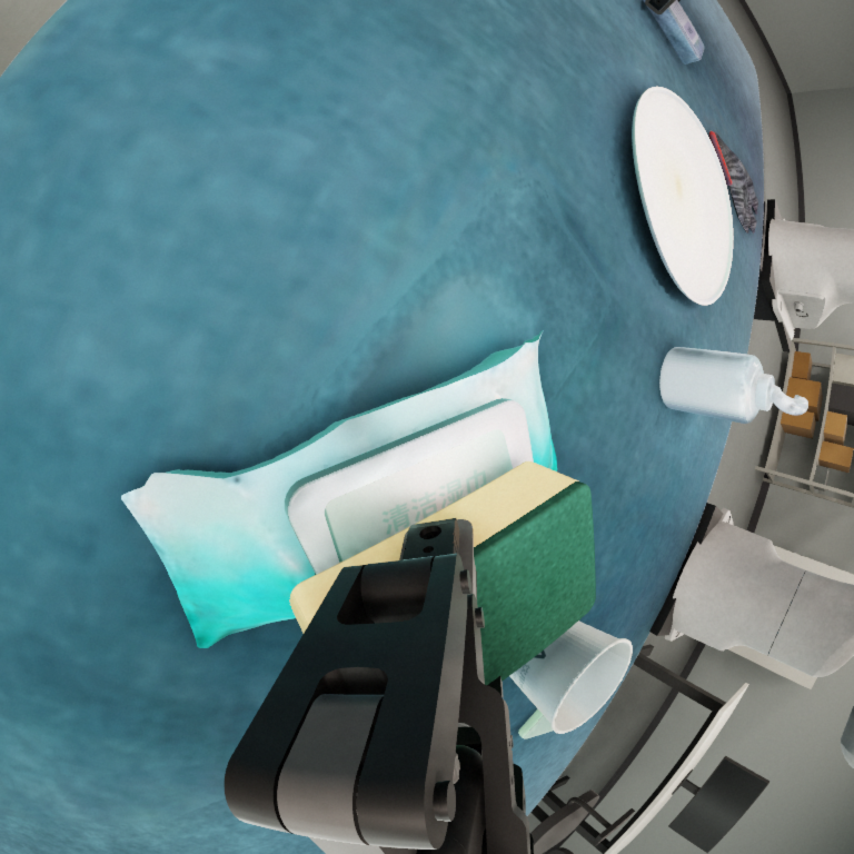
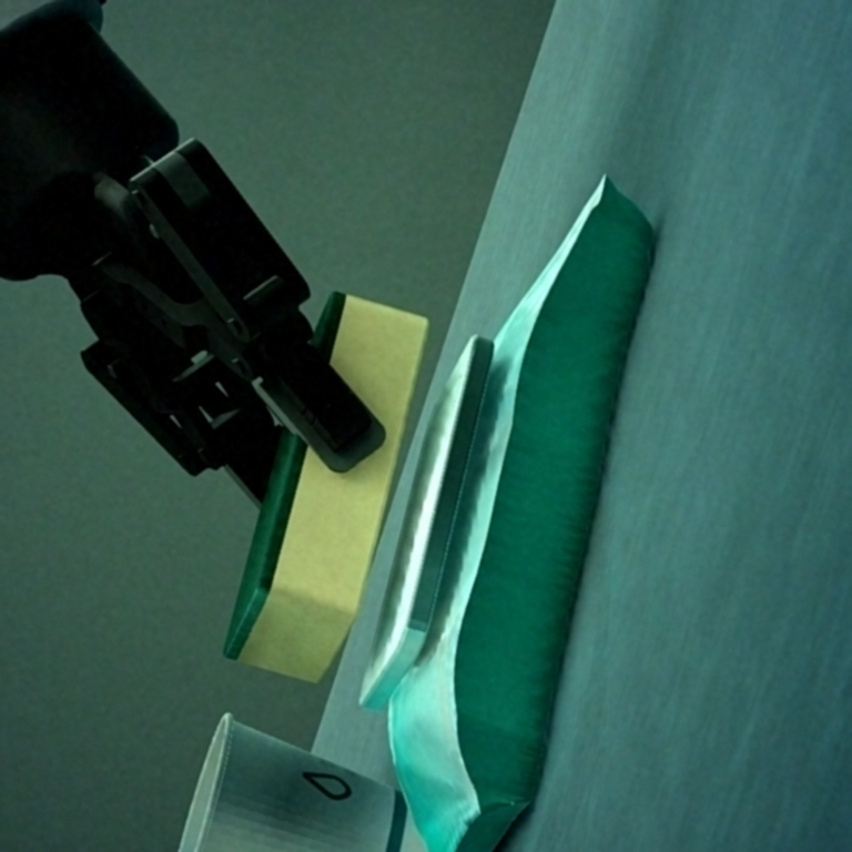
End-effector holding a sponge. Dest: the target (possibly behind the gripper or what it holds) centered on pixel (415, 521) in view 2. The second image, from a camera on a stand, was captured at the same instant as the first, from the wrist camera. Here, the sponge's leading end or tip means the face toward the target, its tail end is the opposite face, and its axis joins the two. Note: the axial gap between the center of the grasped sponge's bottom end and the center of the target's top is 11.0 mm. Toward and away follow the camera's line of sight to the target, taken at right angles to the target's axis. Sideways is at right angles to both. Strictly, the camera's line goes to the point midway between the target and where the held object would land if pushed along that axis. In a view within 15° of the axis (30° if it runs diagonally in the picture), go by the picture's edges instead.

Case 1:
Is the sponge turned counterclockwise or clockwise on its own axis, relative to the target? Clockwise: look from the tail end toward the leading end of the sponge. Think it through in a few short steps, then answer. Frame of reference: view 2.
Across its leading end, its midline runs from (336, 656) to (411, 354)
Matched to the target, that would run from (335, 658) to (412, 352)
So it's rolled about 2° counterclockwise
Final answer: Counterclockwise
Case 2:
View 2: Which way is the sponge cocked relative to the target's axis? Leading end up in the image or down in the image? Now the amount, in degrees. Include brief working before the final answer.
Leading end at (375, 502)
30 mm back along its center line: (282, 474)
If it were straight, that would be at (282, 475)
The difference has a component of 0.2 px up in the image
At about 3.24 px/mm, that's 0.2 / 3.24 = 0.1 mm
Its tail end leans asin(0.1 / 30) = 0° that way
Final answer: 0°
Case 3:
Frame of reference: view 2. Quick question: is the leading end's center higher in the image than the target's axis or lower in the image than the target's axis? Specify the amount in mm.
Higher, 2.2 mm
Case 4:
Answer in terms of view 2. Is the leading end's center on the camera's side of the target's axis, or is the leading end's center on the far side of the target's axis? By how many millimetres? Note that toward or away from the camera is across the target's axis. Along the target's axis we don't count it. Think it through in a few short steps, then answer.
View 2: leading end at (375, 502), target at (415, 521)
View 1: leading end at (441, 586), target at (439, 519)
Let g be the gap along the axis, d the offset away from view 2's camera, and s the offset downward in view 2
s ≈ -2.2 mm
In view 2 it looks 13.6 mm out along the axis: 0.99 g + 0.11 d = 13.6
In view 1 it looks 21.2 mm across the axis (down is positive): 0.84 d - 0.55 s = 21.2
Solving: g = 11.1 mm, d = 23.8 mm
Final answer: Far side, 23.8 mm
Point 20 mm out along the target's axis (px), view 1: (469, 539)
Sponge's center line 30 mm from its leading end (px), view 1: (488, 627)
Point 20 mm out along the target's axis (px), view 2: (352, 502)
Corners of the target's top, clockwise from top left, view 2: (477, 325), (400, 644), (354, 712), (428, 409)
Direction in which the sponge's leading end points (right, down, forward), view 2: [0.95, 0.28, 0.11]
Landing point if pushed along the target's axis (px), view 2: (408, 511)
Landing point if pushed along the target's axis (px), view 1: (426, 573)
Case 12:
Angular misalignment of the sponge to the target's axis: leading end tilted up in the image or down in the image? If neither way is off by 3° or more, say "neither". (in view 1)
neither
